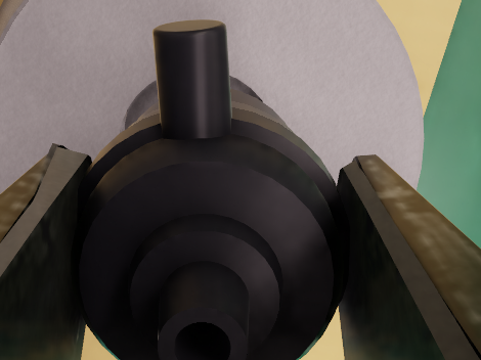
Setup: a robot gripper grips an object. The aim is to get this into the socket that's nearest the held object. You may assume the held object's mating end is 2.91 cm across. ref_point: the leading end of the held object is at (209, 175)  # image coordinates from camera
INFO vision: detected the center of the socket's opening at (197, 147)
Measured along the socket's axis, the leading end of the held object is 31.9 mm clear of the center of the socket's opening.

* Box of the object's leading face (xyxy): [118, 86, 302, 260]
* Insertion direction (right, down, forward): [0.06, -0.24, 0.97]
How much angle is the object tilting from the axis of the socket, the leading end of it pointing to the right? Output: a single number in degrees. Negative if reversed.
0.2
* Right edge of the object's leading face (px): (303, 177)
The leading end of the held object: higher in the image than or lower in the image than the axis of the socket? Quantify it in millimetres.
Higher, 3.6 mm
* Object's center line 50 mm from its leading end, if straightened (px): (204, 317)
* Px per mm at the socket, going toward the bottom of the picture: 5.1
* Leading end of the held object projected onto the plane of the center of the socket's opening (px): (211, 128)
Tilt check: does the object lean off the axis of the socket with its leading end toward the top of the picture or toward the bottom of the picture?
Up
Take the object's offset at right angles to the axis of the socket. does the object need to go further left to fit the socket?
yes
